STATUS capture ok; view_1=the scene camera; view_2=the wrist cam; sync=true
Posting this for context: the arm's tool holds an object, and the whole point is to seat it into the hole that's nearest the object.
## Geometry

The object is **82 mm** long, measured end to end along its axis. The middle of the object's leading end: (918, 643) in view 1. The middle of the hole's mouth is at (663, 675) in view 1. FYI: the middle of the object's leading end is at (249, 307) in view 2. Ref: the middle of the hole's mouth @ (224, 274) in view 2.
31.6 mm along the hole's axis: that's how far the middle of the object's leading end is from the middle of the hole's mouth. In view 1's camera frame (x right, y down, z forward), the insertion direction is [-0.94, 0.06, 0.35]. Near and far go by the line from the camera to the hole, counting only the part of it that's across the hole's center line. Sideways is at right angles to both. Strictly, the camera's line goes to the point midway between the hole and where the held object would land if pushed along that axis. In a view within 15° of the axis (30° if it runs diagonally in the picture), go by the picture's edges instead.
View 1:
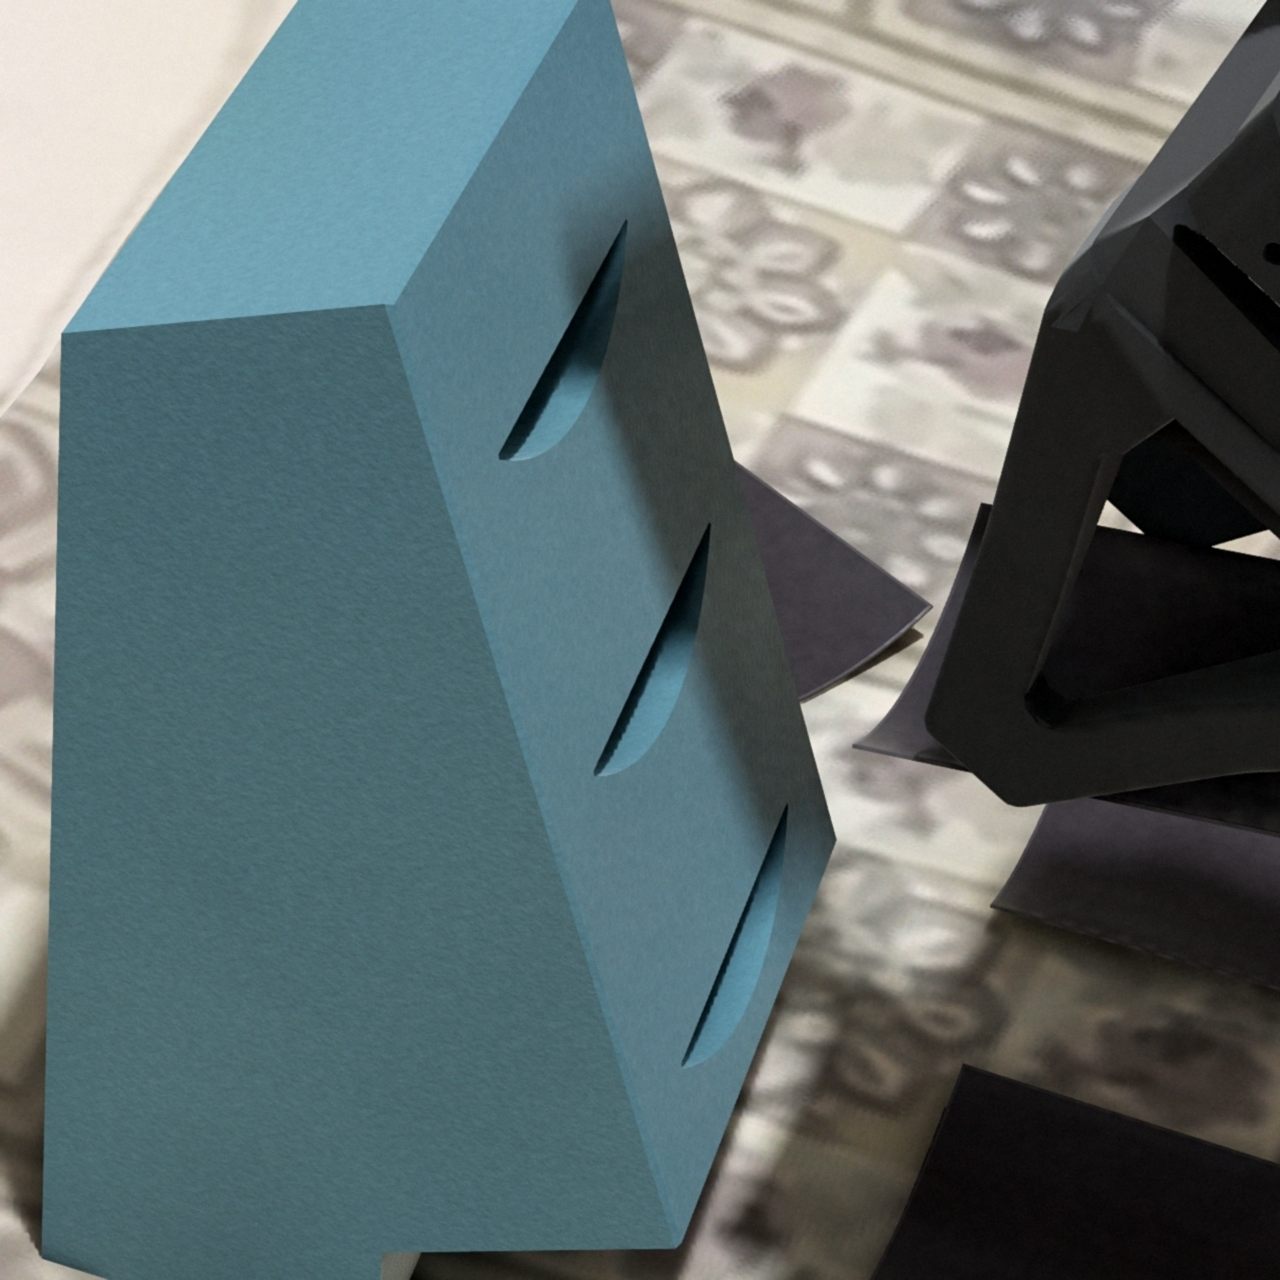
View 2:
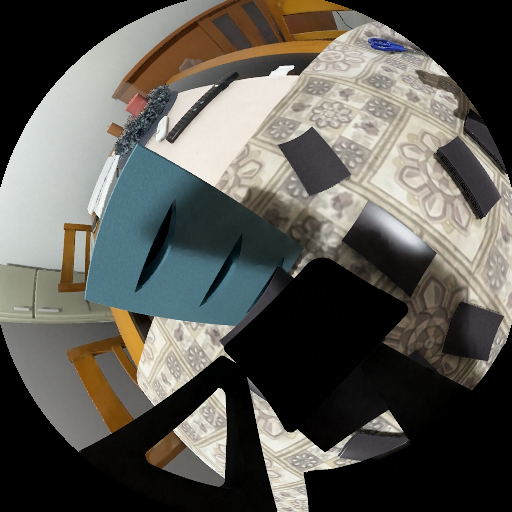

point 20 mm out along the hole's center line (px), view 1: (824, 665)
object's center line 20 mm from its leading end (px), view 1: (1086, 677)
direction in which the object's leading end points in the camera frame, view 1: [-0.94, -0.19, 0.28]
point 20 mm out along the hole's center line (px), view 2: (240, 294)
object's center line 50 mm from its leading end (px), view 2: (324, 385)
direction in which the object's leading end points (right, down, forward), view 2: [-0.63, -0.58, 0.51]
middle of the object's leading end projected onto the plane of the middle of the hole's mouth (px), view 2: (222, 272)
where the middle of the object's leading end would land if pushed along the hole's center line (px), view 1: (661, 659)

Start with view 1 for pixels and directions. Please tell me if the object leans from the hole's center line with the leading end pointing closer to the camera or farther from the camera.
closer

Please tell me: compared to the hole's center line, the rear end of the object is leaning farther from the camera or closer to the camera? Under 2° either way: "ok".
farther

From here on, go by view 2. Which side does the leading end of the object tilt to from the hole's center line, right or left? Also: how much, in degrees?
left, 3°

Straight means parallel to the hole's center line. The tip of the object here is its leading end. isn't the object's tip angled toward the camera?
yes
